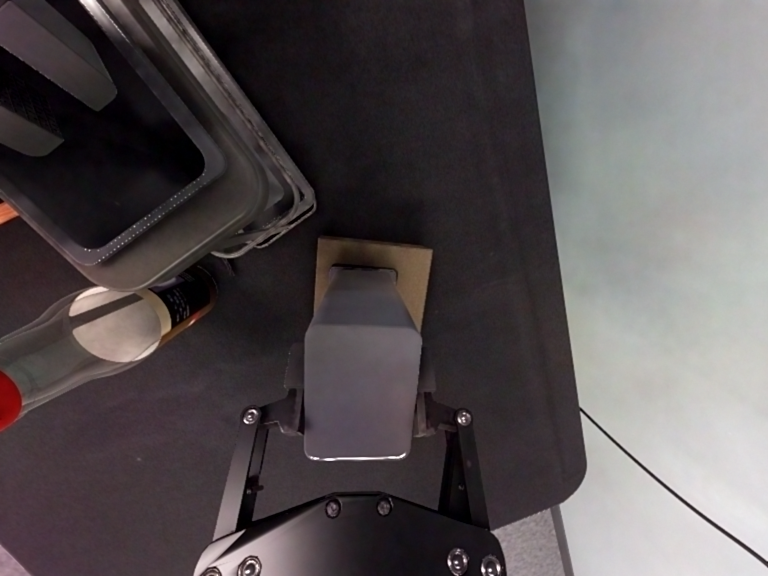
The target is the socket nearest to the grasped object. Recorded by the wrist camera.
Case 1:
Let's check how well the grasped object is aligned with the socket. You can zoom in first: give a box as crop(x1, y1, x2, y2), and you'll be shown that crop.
crop(230, 210, 460, 440)
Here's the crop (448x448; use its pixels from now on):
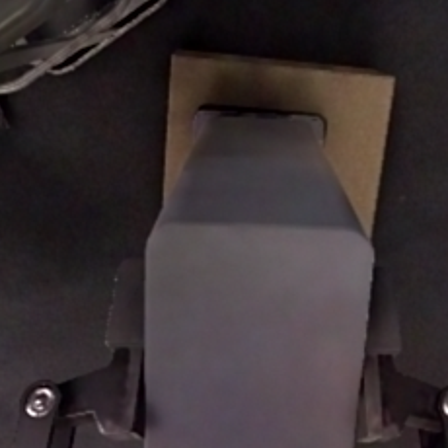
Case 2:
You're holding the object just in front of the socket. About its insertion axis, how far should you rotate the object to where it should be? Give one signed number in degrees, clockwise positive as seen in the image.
+3°
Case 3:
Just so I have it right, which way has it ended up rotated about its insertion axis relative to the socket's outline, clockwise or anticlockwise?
Anticlockwise
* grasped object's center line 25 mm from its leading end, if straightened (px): [260, 212]
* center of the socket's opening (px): [256, 186]
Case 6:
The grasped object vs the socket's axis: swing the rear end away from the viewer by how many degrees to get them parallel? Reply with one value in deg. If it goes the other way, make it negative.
+2
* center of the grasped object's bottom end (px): [255, 190]
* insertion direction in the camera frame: [-0.14, -0.25, 0.96]
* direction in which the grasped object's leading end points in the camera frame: [-0.08, -0.22, 0.97]
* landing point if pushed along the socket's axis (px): [255, 187]
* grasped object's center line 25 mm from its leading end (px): [255, 210]
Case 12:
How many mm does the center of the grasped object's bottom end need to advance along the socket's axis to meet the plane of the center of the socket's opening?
Unclear at this size: probably 1 to 25 mm. A closer look would help.
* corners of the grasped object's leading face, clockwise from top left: [193, 109], [324, 116], [312, 265], [189, 261]
